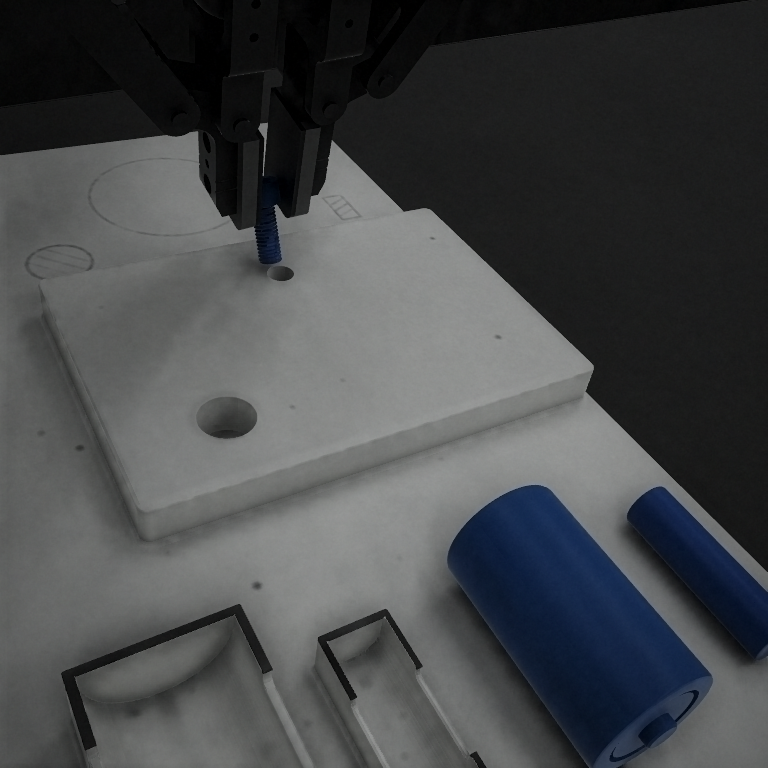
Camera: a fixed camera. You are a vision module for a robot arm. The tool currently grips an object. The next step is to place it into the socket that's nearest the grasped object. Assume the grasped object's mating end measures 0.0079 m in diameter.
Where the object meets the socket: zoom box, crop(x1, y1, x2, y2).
crop(210, 190, 330, 310)
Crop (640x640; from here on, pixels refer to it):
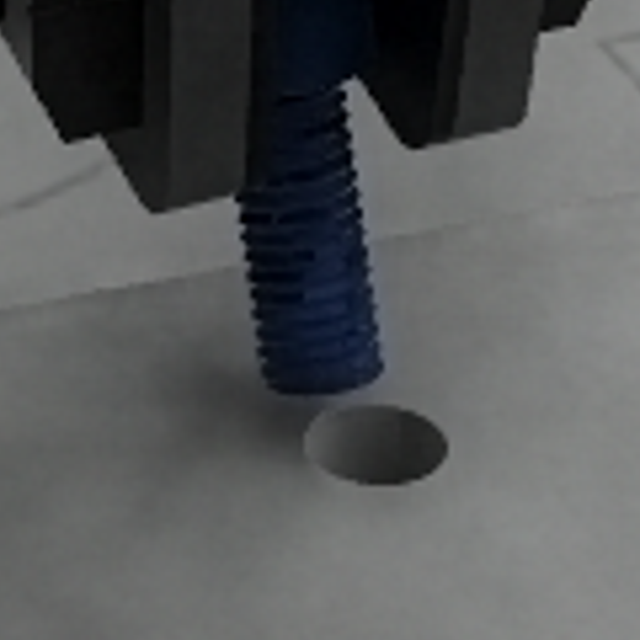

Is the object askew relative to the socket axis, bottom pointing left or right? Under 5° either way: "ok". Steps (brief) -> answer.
Bottom at (323, 376)
20 mm back along its center line: (279, 71)
If it were straight, that would be at (335, 105)
The difference has a component of 58.7 px left
At about 16.27 px/mm, that's 58.7 / 16.27 = 3.6 mm
Its tail end leans asin(3.6 / 20) = 10° that way, so its bottom points right
Final answer: Right

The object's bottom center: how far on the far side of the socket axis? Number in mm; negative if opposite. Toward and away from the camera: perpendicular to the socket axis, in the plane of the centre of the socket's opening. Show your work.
Bottom at (323, 376), socket at (376, 442)
Gap along the axis ≈ 3.5 mm
Pushed straight in, it lands at (321, 421)
Its miss has a component of 17.9 px away from the camera
Scale that way ≈ 8.8 px/mm
Offset = 17.9 / 8.8 = 2.0 mm
Final answer: 2.0

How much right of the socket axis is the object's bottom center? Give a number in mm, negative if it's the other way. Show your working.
Bottom at (323, 376), socket at (376, 442)
Gap along the axis ≈ 3.5 mm
Pushed straight in, it lands at (321, 421)
Its miss has a component of 55.9 px left
Scale that way ≈ 15.53 px/mm
Offset = 55.9 / 15.53 = 3.6 mm
Final answer: -3.6

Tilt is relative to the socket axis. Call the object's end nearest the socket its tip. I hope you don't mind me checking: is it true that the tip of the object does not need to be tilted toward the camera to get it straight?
Yes

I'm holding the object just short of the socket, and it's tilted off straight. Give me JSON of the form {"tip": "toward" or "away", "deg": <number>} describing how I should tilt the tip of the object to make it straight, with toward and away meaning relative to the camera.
{"tip": "away", "deg": 16}
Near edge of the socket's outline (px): (374, 483)
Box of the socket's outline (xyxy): [306, 403, 446, 483]
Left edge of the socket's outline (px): (306, 438)
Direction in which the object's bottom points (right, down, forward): [0.08, 0.89, 0.45]
